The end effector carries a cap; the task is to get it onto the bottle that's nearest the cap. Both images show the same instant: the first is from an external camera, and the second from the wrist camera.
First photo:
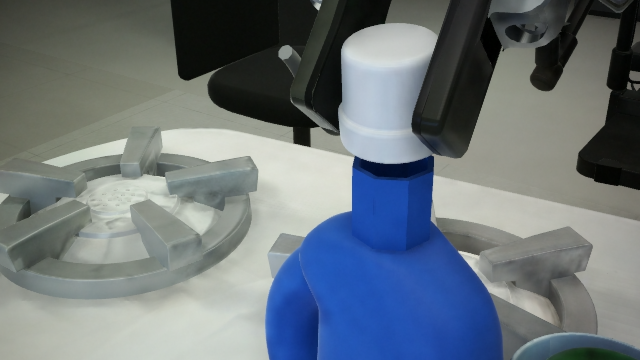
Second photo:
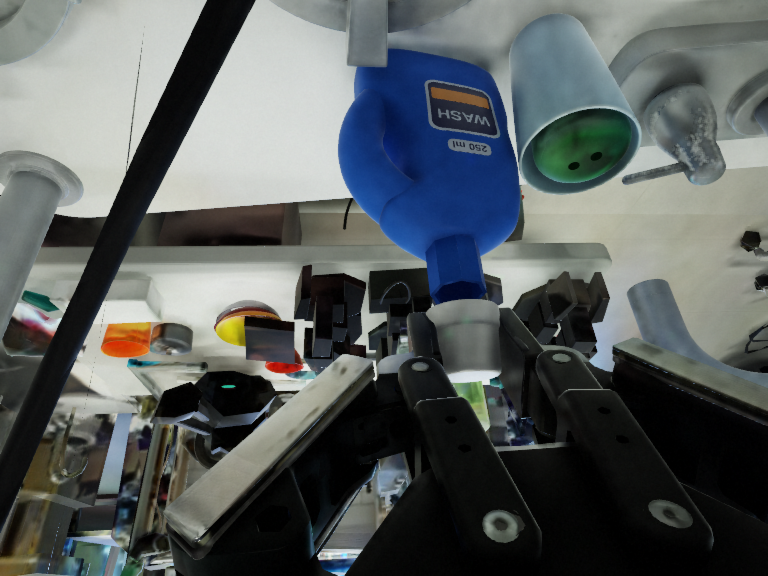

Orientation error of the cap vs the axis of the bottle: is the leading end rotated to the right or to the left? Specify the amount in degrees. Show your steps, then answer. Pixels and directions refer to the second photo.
Leading end at x=461, y=311
20 mm back along its center line: x=468, y=368
If it were straight, that would be at x=469, y=365
The difference has a component of 2.0 px to the left
At about 3.07 px/mm, that's 2.0 / 3.07 = 0.7 mm
Its tail end leans asin(0.7 / 20) = 2° that way, so its leading end points to the right
Answer: Right, 2°

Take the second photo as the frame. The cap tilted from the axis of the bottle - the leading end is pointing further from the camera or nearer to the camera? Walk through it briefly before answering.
If it were straight, the cap would be seen about 62° from end-on
It's seen about 72° from end-on
Its tail end leans 72 - 62 = 10° further from the camera, so its leading end points nearer to the camera
Answer: Nearer

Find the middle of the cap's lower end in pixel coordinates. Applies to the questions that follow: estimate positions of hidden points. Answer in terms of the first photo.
x=395, y=133

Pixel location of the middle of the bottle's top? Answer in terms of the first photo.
x=393, y=161

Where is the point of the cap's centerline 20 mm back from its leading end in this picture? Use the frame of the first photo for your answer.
x=391, y=54

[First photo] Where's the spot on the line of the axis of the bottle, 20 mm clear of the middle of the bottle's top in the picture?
x=396, y=81

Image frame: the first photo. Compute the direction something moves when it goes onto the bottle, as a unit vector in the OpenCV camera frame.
[0.02, 0.89, 0.46]

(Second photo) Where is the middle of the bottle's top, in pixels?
x=458, y=293

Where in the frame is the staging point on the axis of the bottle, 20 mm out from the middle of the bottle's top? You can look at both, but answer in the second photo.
x=466, y=344

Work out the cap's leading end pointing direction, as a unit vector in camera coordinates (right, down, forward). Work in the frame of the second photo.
[-0.05, -0.93, 0.37]

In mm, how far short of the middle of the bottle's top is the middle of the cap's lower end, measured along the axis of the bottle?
7.3 mm

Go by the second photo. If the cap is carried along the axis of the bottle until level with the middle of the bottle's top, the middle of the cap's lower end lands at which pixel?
x=458, y=293

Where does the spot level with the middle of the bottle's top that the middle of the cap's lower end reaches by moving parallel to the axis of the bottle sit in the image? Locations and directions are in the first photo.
x=394, y=161

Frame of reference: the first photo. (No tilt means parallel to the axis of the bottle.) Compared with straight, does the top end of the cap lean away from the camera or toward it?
toward

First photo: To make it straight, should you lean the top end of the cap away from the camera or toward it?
away
